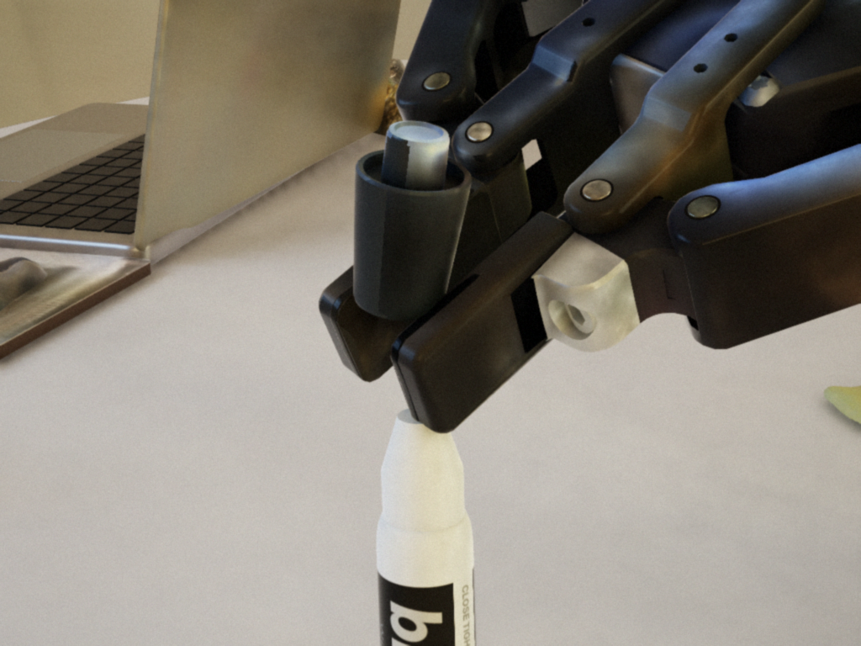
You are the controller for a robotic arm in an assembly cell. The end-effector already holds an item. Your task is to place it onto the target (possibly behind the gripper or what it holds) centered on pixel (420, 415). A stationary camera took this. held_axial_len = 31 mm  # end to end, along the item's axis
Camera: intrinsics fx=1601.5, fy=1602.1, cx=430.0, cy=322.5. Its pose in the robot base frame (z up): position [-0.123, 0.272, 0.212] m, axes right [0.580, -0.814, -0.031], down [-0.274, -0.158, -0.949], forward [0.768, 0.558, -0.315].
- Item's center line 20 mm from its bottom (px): [411, 191]
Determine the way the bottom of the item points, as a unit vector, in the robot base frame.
[0.04, 0.21, -0.98]
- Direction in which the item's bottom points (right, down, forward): [-0.12, 0.88, 0.45]
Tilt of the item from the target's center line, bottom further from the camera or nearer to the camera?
Further
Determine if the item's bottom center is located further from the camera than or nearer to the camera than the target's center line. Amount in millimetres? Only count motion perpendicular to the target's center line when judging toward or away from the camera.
0.5 mm further
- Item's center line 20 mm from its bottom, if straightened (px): [393, 184]
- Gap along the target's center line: 20.7 mm
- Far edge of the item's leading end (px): [398, 280]
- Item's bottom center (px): [398, 300]
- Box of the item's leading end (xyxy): [352, 280, 443, 322]
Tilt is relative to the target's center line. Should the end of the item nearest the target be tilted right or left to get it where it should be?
right
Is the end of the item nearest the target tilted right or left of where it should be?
left
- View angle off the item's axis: 63.7 degrees
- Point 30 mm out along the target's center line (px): [414, 247]
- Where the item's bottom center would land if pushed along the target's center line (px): [402, 414]
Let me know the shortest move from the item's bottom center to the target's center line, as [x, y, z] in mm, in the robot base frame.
[1.5, -2.7, 0.0]
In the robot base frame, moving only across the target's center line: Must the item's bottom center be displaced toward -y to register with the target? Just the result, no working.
Yes
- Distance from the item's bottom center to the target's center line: 3.1 mm
